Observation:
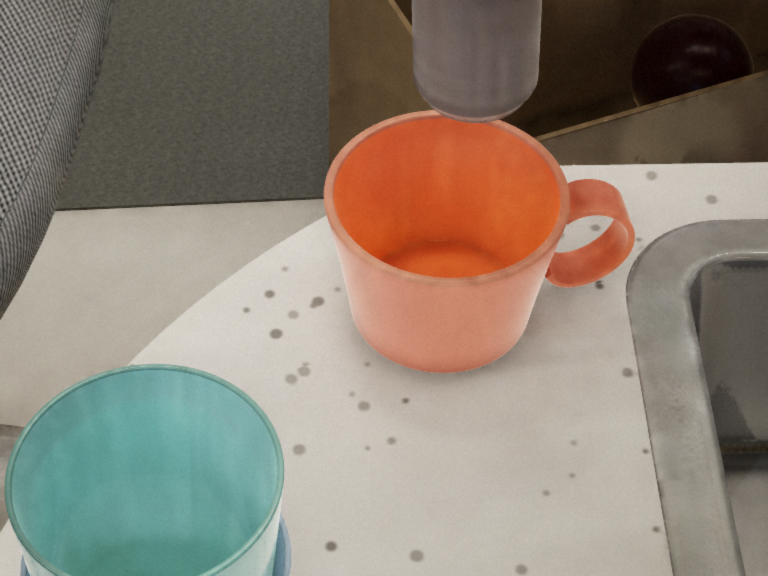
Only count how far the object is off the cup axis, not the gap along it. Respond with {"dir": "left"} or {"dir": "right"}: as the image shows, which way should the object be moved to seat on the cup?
{"dir": "left"}
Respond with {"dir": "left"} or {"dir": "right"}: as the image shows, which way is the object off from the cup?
{"dir": "right"}
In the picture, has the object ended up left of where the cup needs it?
No
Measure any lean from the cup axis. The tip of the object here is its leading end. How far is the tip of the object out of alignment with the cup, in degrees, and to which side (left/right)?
3 degrees, right
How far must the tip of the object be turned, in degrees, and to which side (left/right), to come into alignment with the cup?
3 degrees, left
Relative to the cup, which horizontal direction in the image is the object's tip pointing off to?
Right
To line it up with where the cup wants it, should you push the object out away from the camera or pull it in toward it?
Pull in
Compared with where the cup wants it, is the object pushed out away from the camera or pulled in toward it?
Pushed out
